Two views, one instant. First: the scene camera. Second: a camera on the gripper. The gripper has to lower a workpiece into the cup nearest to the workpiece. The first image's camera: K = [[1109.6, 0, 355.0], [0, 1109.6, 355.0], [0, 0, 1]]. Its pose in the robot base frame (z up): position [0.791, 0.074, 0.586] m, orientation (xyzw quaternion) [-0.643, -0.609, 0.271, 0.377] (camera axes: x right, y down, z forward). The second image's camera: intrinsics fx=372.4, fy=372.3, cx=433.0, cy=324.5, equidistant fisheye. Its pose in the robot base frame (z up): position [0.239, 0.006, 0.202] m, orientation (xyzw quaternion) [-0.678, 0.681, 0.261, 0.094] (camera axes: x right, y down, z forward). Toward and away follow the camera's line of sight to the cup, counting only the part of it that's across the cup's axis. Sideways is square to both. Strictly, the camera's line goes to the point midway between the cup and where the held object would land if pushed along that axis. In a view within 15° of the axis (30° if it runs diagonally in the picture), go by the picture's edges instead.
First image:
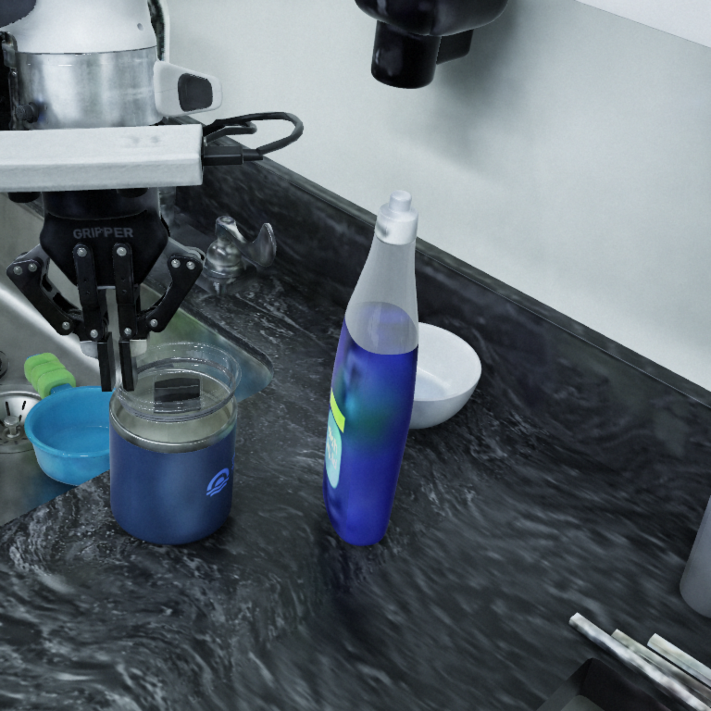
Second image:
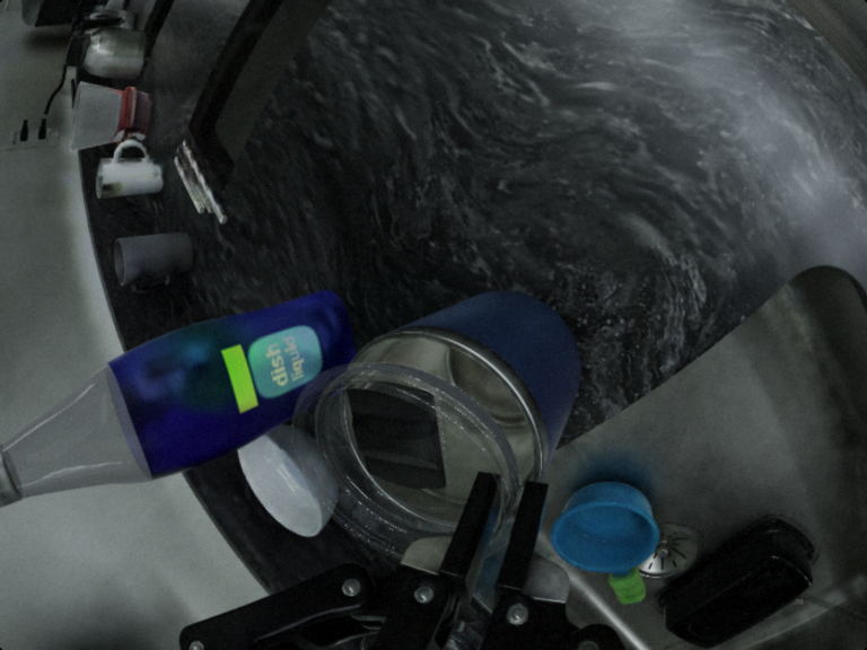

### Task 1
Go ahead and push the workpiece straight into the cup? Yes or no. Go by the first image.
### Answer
No. Swing the workpiece's back end 6° right and 5° closer to the camera, pivoting on its leading end. Move the workpiece 2.8 mm left and 3.0 mm closer to the camera. Then guide it straight in.
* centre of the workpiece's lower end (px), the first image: (178, 393)
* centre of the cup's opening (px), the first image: (173, 403)
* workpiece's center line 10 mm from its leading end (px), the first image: (176, 381)
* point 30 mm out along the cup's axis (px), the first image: (174, 369)
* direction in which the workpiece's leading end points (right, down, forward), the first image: [0.00, 0.86, 0.50]
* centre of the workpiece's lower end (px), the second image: (412, 458)
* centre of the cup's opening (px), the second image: (427, 444)
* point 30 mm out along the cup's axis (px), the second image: (380, 487)
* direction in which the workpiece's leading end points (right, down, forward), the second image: [0.38, -0.32, 0.87]
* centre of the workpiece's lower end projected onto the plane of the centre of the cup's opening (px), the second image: (421, 449)
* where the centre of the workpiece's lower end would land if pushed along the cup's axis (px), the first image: (177, 401)
